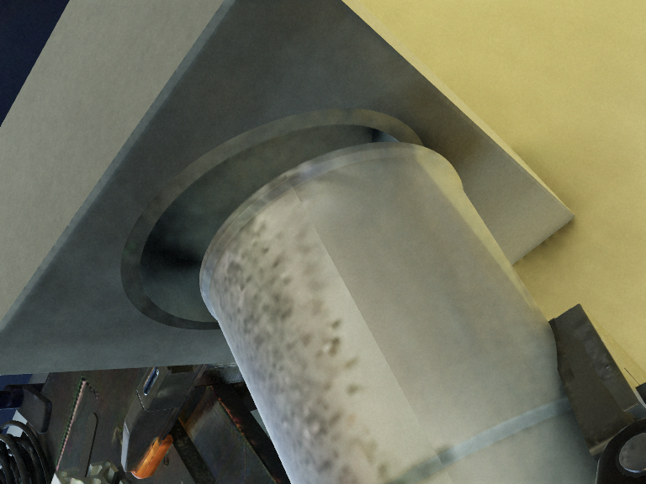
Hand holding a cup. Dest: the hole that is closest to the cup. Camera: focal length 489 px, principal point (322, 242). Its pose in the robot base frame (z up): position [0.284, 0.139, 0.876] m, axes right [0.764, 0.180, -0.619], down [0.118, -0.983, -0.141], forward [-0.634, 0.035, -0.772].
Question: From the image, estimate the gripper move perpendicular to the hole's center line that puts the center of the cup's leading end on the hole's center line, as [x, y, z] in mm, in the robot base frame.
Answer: [-3.2, -3.4, 8.9]

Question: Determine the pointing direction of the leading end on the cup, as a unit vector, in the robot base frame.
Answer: [-0.73, 0.67, -0.09]

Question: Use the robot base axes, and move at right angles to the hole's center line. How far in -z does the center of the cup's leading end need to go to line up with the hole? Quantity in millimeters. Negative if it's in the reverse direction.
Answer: -8.9

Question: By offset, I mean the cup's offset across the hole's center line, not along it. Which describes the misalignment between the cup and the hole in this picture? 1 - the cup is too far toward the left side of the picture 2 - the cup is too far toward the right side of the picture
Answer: 2

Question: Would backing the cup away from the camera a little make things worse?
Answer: Yes

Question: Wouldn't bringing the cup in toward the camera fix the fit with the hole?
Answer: Yes

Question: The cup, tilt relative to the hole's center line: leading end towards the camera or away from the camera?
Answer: Away

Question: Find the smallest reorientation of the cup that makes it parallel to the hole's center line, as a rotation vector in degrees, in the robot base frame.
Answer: [4, 4, 0]
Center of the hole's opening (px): (290, 239)
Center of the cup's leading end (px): (337, 250)
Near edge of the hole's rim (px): (234, 153)
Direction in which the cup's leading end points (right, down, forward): [-0.38, -0.73, 0.56]
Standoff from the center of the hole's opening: 5.7 mm
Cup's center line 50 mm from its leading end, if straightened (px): (459, 454)
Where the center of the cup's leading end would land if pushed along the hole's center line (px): (326, 232)
